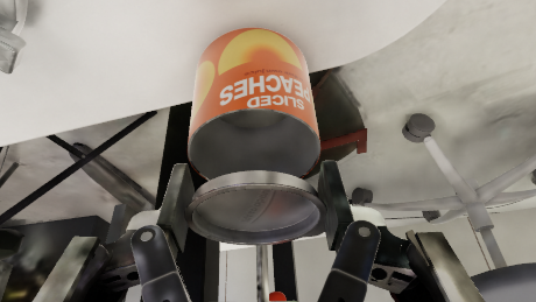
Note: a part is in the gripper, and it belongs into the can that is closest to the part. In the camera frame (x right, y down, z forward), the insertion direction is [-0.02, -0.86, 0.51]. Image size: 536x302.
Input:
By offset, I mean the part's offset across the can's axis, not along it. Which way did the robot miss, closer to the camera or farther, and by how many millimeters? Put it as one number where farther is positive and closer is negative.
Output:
+11 mm

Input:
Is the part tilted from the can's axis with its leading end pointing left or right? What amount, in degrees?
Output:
Right, 0.1°
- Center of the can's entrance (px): (254, 156)
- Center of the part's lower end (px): (255, 205)
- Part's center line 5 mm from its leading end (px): (255, 215)
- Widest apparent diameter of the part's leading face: 127 px
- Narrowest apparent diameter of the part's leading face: 59 px
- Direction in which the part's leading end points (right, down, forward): [-0.02, -0.87, 0.50]
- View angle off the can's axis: 52.3°
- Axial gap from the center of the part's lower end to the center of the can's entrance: 21 mm
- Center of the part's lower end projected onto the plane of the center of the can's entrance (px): (254, 169)
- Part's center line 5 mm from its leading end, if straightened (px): (255, 215)
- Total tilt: 0.7°
